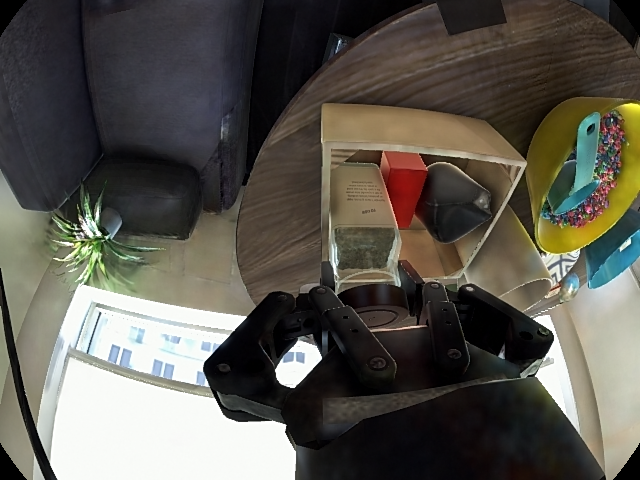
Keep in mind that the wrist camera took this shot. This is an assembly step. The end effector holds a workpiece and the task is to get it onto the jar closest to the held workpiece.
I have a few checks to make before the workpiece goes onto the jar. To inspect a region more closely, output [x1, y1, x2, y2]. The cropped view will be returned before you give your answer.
[340, 240, 450, 350]
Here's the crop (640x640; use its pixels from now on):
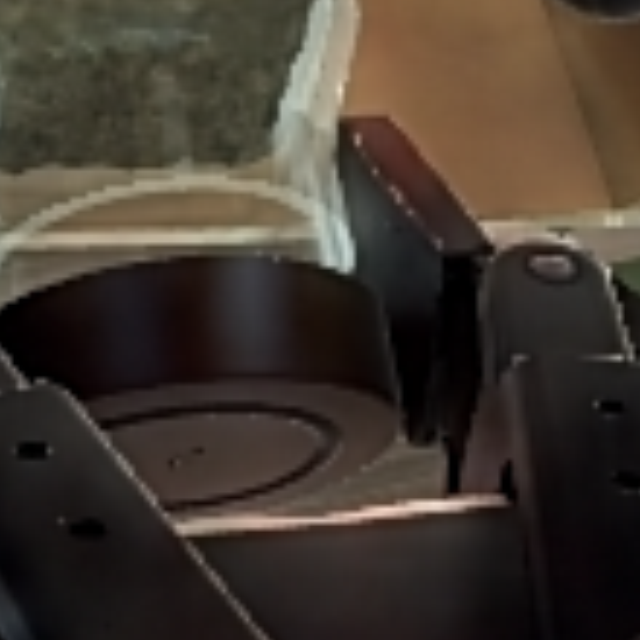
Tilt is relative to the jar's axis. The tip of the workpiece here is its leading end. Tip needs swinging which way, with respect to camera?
Away from the camera.
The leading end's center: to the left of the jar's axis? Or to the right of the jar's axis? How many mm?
Right, 0.2 mm
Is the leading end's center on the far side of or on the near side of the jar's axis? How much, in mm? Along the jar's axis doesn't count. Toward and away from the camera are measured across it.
Far side, 9.1 mm
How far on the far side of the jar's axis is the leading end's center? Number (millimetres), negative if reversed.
9.1
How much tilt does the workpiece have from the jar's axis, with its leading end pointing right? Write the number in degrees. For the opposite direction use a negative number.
1
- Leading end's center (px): (172, 350)
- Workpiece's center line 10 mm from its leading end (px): (181, 441)
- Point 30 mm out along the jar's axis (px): (195, 573)
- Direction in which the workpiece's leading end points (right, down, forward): [-0.01, -0.80, 0.60]
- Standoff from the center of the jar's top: 2.4 mm
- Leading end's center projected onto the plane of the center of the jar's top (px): (170, 329)
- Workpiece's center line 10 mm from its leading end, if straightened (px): (183, 438)
